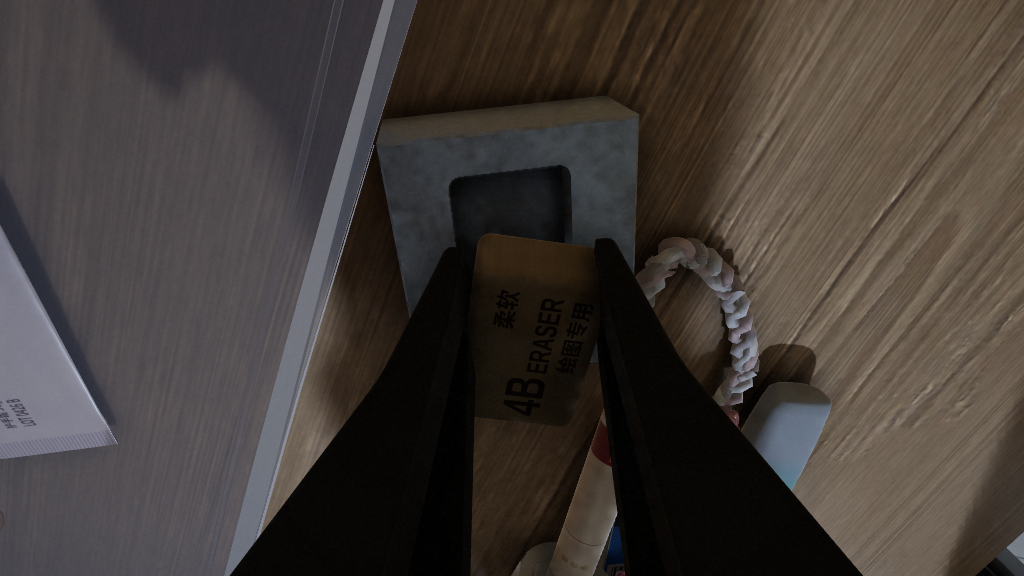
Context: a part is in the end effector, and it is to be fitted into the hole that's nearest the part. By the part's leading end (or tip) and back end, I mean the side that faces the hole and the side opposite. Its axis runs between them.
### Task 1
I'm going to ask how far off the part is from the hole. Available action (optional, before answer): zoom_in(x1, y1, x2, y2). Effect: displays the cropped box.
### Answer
zoom_in(380, 120, 730, 470)
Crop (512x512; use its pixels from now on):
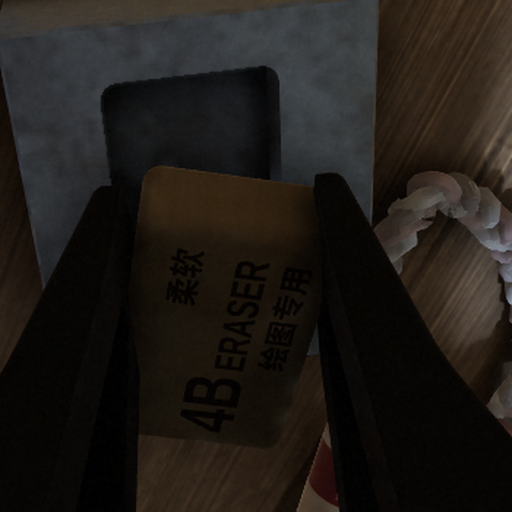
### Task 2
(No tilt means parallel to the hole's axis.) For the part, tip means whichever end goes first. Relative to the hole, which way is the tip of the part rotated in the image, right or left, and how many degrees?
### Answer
Right, 12 degrees
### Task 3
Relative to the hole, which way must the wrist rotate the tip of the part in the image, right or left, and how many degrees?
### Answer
Left, 12 degrees
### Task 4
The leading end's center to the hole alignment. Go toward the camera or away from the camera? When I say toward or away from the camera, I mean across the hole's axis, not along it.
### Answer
Toward
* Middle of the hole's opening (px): (199, 201)
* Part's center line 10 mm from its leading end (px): (216, 331)
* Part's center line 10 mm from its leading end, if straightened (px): (229, 322)
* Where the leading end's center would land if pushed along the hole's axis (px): (203, 246)
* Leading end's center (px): (216, 284)
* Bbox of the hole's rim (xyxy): [97, 64, 284, 322]
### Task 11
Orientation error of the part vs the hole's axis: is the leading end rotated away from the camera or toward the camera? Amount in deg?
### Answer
5° toward
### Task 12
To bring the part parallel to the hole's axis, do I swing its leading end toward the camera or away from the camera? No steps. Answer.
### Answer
Away
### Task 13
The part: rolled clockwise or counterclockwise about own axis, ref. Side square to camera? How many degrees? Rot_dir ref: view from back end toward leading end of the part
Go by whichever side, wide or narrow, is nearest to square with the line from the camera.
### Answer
9° clockwise
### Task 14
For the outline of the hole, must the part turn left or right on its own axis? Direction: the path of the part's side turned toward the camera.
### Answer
Left
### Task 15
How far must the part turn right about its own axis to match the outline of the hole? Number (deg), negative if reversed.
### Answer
-12
